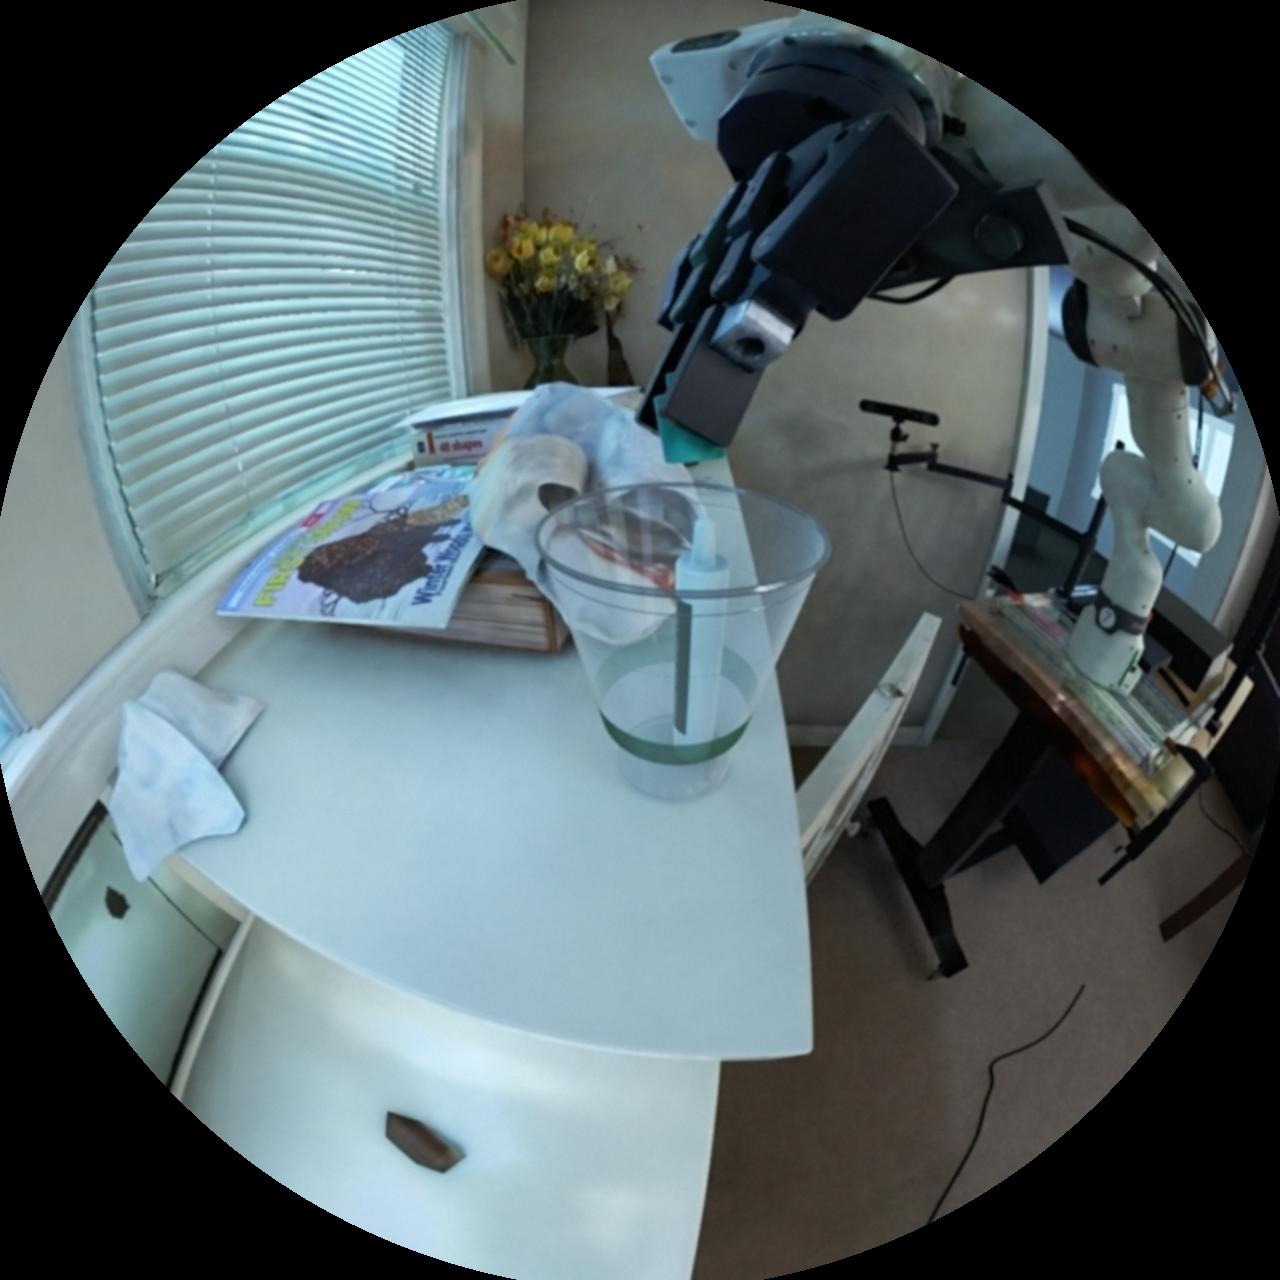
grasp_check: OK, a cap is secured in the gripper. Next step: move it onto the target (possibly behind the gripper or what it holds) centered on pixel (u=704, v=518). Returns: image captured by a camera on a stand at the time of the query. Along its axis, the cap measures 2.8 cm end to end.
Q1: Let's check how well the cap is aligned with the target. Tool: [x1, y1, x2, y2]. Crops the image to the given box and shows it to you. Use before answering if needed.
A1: [610, 420, 740, 550]
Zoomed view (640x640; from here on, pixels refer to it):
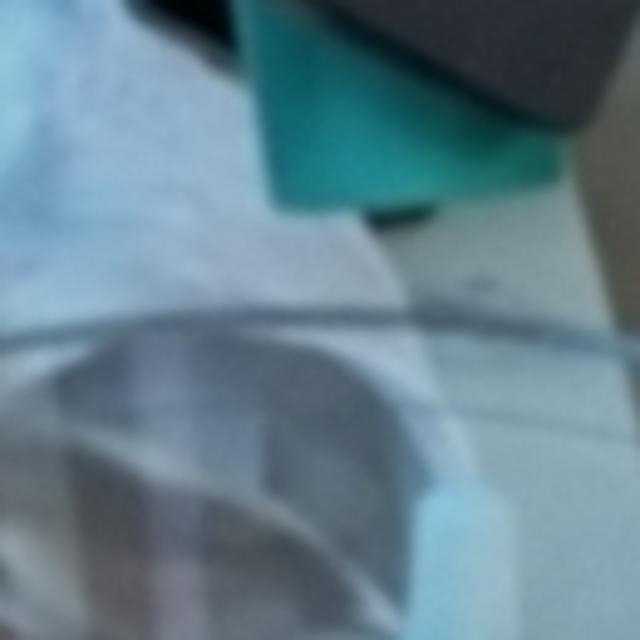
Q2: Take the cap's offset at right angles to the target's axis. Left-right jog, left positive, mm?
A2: -4 mm
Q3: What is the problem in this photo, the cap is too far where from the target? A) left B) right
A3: A
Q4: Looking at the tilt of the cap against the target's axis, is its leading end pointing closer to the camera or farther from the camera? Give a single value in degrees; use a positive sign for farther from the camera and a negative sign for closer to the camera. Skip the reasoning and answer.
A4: -10
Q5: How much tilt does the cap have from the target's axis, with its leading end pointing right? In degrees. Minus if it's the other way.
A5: 9
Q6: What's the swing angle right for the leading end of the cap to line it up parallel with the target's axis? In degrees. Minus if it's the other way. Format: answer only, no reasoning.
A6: -9
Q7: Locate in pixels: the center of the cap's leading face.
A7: (420, 200)
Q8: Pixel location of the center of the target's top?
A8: (467, 485)
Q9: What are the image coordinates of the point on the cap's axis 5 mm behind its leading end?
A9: (409, 121)
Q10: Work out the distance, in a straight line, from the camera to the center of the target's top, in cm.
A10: 14.6 cm
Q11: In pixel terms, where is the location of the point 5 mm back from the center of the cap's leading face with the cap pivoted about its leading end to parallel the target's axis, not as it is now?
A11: (422, 122)
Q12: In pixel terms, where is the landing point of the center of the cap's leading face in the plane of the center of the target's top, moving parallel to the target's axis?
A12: (410, 485)
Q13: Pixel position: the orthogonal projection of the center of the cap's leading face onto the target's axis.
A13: (479, 201)
